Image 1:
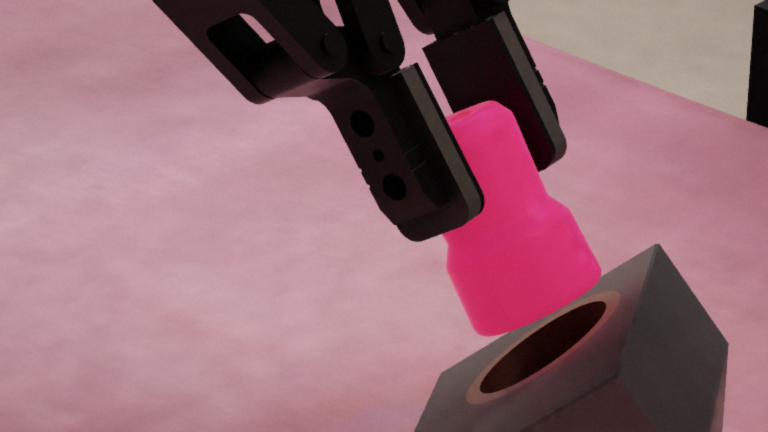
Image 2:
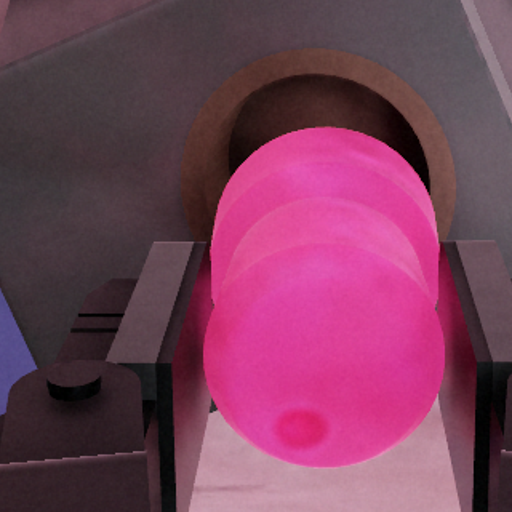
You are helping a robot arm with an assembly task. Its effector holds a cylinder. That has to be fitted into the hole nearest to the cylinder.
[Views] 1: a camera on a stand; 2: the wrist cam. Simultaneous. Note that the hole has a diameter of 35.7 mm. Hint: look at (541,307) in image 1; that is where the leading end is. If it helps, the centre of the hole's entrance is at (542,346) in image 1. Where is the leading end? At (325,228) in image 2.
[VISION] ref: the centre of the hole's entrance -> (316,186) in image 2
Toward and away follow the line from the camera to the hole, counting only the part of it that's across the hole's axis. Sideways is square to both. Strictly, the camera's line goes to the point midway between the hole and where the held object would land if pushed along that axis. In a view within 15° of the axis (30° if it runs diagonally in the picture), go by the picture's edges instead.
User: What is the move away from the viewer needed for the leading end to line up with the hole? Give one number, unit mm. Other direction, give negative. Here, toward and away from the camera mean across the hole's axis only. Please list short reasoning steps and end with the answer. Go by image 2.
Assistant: Image 2: leading end at (325,228), hole at (316,186)
Image 1: leading end at (541,307), hole at (542,346)
Let g be the gap along the axis, d the offset away from image 2's camera, and s the offset to the right in image 2
s ≈ 4.5 mm
In image 2 it looks 4.7 mm out along the axis: 0.27 g + 0.96 d - 0.04 s = 4.7
In image 1 it looks 7.7 mm out along the axis: 0.97 g - 0.21 d + 0.07 s = 7.7
Solving: g = 8.2 mm, d = 2.8 mm
So: -2.8
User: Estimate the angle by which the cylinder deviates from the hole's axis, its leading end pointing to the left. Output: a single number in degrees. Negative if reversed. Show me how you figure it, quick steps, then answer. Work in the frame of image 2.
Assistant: Leading end at (325,228)
30 mm back along its center line: (324,310)
If it were straight, that would be at (292,291)
The difference has a component of 36.8 px to the right
At about 7.86 px/mm, that's 36.8 / 7.86 = 4.7 mm
Its rear end leans asin(4.7 / 30) = 9° that way, so its leading end points to the left
So: 9
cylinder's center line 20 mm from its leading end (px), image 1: (503,231)
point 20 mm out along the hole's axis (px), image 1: (494,278)
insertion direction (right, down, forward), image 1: [0.57, 0.80, 0.16]
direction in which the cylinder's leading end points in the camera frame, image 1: [0.45, 0.89, 0.11]
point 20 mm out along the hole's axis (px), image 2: (295,219)
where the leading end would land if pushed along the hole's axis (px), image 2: (332,214)
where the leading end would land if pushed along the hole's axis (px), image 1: (561,335)
